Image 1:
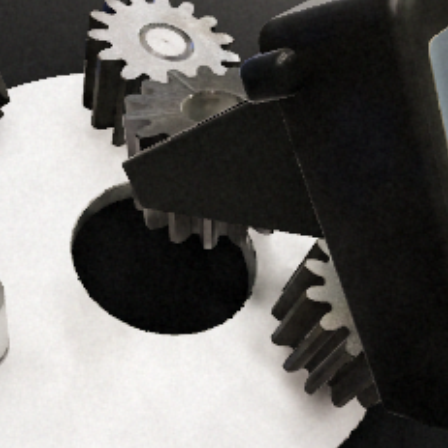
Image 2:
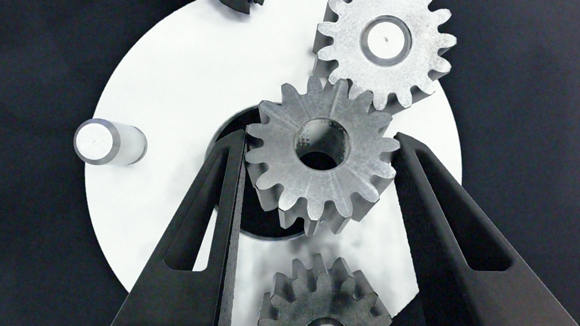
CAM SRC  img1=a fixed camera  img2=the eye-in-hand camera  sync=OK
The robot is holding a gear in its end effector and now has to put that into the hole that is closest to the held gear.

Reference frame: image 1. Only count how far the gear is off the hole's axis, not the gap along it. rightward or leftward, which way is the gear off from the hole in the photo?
rightward
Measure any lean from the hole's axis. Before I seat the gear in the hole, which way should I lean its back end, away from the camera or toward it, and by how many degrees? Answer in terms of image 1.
Toward the camera, by 9 degrees.
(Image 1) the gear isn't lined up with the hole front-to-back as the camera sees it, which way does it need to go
forward, toward the camera
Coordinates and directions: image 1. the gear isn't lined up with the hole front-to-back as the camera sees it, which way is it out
back, away from the camera
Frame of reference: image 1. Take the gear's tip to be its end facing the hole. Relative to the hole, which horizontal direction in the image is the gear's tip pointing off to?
Right
